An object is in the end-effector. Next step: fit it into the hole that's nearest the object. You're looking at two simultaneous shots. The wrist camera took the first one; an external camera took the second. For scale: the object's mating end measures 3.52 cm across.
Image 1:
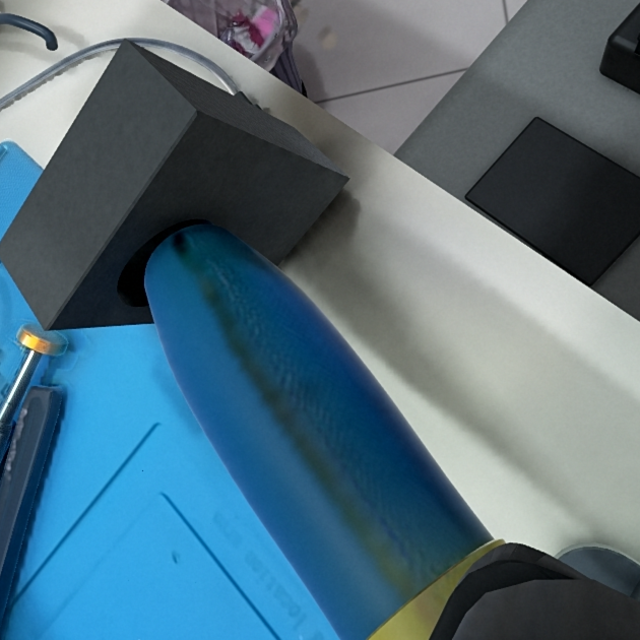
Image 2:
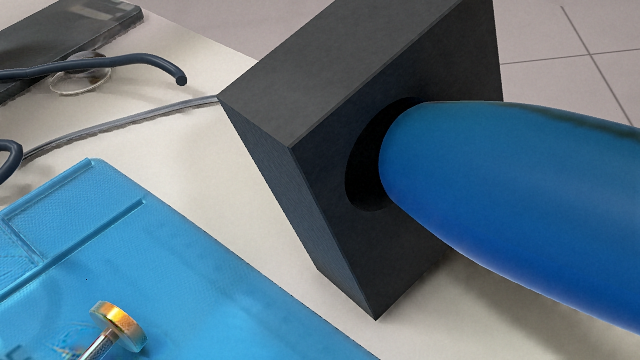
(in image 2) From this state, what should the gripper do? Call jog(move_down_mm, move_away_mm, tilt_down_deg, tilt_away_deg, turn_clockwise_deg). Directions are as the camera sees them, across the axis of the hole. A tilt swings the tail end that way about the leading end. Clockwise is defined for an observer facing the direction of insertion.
jog(3.9, -3.2, 8, 11, 0)
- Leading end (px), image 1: x=188, y=260
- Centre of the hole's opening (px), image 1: x=170, y=264
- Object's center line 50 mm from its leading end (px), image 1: x=275, y=385
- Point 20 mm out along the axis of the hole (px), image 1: x=208, y=312
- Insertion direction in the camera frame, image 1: [-0.61, -0.67, 0.43]
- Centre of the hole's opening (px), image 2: x=392, y=156
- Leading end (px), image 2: x=413, y=153
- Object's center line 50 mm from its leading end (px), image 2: x=570, y=207
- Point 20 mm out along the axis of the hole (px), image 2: x=445, y=189
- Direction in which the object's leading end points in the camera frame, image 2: [-0.58, -0.27, 0.77]
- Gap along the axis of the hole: 3 mm
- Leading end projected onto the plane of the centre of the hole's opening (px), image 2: x=405, y=147
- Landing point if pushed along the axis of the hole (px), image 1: x=181, y=252
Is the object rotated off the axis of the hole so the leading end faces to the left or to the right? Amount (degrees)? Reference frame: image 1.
Right, 3.5°
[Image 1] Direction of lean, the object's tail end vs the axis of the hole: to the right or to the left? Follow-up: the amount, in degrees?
Left, 3.5°
